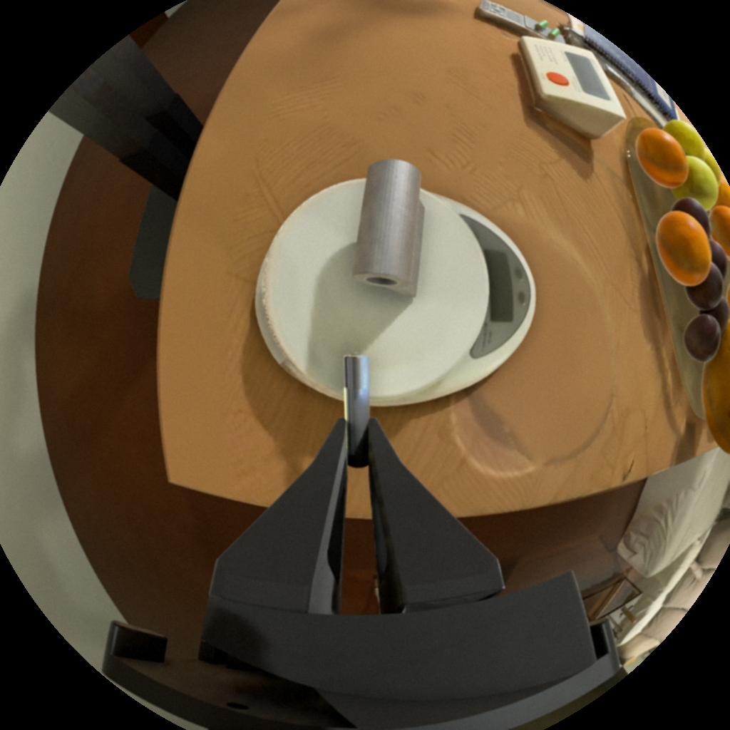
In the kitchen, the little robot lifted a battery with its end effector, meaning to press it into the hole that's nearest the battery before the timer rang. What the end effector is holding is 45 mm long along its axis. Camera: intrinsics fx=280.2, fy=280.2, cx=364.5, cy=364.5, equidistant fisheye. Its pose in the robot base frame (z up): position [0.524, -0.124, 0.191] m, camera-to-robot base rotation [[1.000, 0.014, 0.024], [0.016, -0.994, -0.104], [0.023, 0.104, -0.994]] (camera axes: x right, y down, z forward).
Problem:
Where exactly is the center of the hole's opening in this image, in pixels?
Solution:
(381, 281)
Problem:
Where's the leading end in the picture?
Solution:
(355, 352)
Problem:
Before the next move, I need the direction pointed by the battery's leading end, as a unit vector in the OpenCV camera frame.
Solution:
[-0.01, -0.99, -0.10]
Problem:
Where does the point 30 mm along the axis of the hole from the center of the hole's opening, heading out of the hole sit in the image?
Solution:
(370, 365)
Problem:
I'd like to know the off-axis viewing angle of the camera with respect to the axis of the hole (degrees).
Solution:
78.3°
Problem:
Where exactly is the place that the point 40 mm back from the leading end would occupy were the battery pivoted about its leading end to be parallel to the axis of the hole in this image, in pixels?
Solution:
(343, 452)
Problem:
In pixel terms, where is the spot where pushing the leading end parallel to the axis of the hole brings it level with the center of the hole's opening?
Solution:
(364, 282)
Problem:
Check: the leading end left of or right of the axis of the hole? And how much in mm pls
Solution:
left, 6 mm
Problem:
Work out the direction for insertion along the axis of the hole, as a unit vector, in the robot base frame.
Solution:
[0.11, 0.99, 0.00]
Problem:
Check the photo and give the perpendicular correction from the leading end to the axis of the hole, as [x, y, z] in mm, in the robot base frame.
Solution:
[5.6, -0.6, 6.1]
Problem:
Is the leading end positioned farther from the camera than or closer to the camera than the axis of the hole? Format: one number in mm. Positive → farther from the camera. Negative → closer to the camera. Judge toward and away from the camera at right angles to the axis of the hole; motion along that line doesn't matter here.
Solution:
+6
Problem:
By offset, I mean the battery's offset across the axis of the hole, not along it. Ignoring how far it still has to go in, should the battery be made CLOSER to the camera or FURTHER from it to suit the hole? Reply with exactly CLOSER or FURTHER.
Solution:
CLOSER
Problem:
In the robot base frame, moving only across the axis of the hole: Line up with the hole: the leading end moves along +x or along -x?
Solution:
+x
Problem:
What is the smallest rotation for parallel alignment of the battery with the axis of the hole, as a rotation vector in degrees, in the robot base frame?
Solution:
[0, 0, -8]
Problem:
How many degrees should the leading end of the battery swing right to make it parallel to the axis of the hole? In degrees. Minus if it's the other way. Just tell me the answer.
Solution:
+7.8
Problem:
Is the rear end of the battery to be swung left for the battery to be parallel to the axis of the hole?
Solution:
yes
